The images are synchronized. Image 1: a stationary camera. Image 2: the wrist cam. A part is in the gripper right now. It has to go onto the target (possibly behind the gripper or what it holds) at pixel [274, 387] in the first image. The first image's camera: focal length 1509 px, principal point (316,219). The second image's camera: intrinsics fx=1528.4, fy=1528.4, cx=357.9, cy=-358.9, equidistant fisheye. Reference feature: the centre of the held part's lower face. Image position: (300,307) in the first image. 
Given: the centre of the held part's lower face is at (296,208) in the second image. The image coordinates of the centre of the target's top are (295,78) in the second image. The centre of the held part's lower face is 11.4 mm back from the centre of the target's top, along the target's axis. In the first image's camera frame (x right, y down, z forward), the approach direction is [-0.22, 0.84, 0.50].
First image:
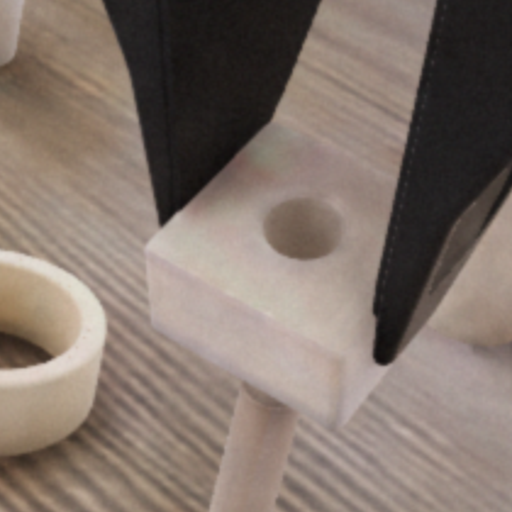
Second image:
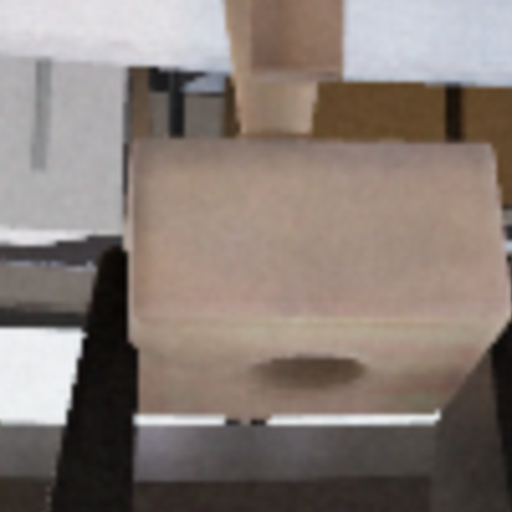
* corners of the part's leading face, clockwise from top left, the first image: (268,195), (453,287), (338,435), (144,327)
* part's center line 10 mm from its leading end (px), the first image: (301,257)
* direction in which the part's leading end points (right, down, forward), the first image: [-0.02, 0.67, 0.74]
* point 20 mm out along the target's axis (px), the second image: (294,303)
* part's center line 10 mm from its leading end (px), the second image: (302,313)
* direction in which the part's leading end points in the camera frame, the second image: [-0.07, -0.71, 0.70]
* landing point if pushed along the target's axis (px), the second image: (297,83)
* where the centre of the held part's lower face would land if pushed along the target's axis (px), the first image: (282,375)

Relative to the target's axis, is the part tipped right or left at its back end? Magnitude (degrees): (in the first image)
left, 9°

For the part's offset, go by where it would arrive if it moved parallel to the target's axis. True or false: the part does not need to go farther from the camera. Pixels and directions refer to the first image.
True

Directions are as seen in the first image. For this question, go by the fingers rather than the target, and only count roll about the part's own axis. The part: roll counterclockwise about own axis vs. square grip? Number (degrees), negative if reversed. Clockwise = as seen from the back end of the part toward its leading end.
0

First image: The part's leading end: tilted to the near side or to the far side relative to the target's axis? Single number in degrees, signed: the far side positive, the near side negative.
19

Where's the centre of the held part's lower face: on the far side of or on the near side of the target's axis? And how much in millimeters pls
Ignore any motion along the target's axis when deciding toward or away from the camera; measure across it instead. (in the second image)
far side, 3.2 mm
